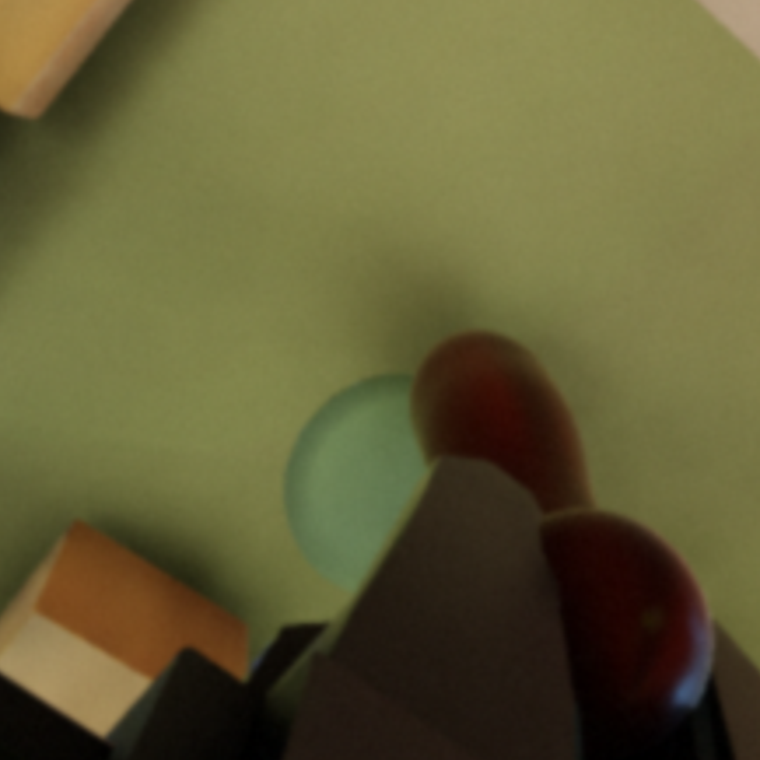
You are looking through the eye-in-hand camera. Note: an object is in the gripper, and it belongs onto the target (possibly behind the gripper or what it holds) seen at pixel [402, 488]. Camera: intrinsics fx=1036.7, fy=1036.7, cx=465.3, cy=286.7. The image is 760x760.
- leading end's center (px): (474, 388)
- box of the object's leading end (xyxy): [409, 326, 537, 450]
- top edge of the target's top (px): (401, 372)
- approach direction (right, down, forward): [-0.20, -0.12, 0.97]
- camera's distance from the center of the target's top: 15.4 cm
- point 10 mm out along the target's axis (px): (413, 511)
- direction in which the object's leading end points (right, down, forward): [-0.14, -0.20, 0.97]
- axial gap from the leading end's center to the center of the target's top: 11.1 mm
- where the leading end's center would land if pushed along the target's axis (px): (458, 372)

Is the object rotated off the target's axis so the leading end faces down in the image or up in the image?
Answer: up

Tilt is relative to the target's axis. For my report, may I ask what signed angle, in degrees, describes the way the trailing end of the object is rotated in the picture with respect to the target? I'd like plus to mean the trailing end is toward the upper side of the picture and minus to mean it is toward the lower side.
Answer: -4°

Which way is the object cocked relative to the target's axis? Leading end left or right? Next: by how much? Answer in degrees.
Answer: right, 4°

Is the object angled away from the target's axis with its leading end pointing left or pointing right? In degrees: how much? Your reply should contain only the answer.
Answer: right, 4°

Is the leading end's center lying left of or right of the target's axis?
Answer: right

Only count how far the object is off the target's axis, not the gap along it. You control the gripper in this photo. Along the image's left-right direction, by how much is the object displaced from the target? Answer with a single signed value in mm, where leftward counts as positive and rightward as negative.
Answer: -8.2 mm

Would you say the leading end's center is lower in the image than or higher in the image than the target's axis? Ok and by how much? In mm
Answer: higher, 16.8 mm

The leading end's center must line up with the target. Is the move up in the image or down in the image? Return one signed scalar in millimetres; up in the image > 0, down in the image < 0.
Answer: -16.8
